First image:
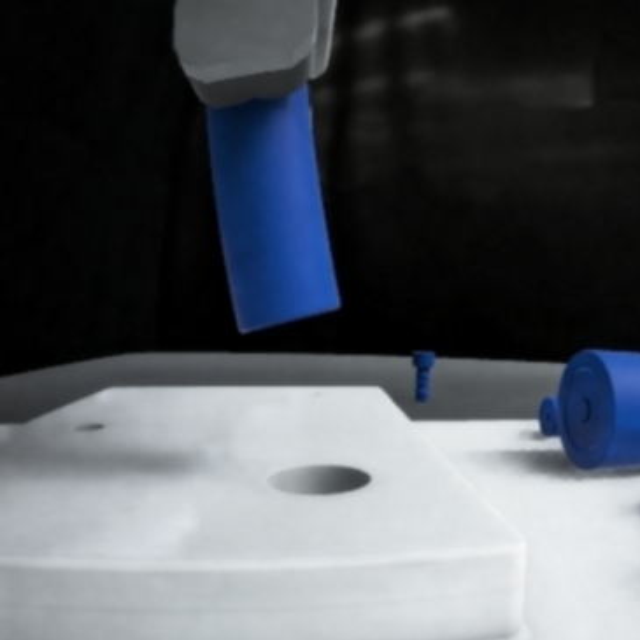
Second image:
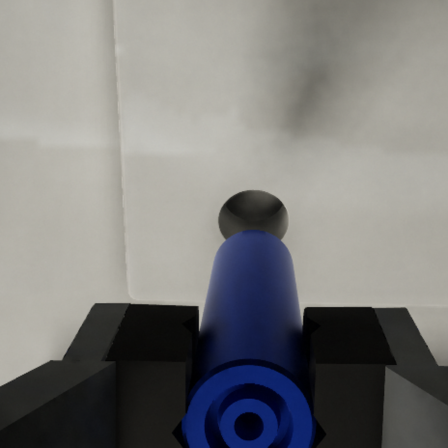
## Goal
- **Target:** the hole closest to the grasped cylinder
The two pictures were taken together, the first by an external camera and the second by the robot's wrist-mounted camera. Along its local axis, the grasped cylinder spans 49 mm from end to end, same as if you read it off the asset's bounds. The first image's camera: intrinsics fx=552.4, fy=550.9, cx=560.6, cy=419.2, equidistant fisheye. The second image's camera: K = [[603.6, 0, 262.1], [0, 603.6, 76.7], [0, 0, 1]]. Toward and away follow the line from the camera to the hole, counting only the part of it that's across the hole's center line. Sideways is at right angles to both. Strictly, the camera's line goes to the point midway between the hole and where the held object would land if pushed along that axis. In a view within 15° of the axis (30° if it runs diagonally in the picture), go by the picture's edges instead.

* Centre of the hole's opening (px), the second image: x=253, y=221

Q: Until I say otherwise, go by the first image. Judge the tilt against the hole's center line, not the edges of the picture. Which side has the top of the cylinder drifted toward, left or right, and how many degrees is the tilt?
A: Left, 15°
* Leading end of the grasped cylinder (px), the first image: x=290, y=320

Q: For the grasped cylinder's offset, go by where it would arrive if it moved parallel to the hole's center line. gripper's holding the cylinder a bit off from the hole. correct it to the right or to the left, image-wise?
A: to the right
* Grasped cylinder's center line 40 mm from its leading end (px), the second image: x=250, y=382
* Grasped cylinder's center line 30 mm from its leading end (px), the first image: x=259, y=132
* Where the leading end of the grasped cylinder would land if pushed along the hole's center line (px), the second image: x=253, y=204
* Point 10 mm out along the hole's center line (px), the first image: x=317, y=415
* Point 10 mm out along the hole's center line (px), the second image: x=253, y=245
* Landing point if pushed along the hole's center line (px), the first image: x=290, y=478
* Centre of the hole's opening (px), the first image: x=318, y=477
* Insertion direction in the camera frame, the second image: [-0.01, -0.32, 0.95]
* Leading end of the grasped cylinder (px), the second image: x=253, y=268

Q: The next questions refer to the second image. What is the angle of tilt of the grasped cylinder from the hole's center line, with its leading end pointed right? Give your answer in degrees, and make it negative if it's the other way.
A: 0

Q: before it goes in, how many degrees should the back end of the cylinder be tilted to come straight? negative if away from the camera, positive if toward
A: -15°
